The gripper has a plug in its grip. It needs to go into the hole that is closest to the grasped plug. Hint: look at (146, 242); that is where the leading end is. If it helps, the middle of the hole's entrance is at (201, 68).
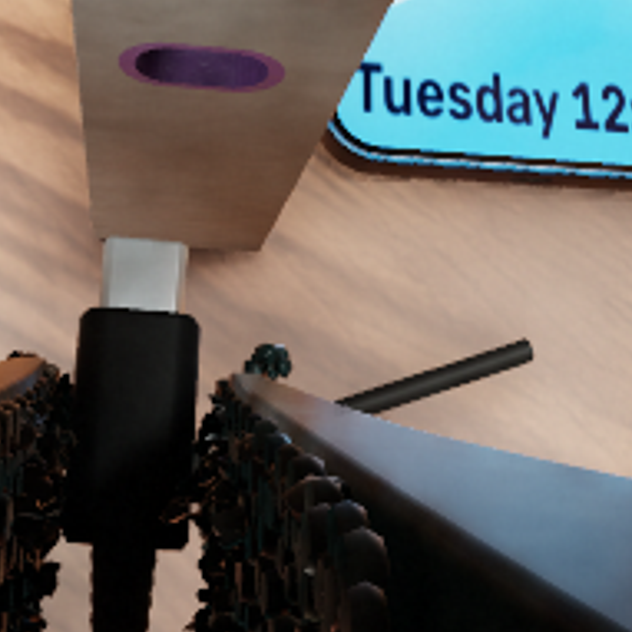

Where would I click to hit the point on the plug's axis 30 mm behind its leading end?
(124, 548)

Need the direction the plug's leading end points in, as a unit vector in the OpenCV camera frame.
[0.05, -0.90, 0.44]

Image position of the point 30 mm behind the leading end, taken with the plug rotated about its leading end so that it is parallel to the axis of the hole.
(123, 547)

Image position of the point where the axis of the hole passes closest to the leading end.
(190, 222)

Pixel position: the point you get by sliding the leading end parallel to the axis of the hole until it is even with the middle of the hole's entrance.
(158, 99)

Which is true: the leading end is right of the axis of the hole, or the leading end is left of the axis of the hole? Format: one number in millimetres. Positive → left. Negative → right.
+4.1

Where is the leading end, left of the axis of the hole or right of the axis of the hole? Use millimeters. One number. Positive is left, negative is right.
+4.1

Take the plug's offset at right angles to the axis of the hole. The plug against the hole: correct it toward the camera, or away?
toward the camera

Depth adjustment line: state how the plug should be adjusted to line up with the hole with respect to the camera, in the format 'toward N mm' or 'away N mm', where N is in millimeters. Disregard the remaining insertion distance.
toward 8.7 mm

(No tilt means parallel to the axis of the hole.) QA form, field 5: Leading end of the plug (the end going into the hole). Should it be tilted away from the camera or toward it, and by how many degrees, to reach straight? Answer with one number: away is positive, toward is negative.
-4°

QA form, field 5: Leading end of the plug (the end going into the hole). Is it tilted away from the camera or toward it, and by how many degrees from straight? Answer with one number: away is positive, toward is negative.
4°

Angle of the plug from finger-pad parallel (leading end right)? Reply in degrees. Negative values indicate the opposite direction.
0
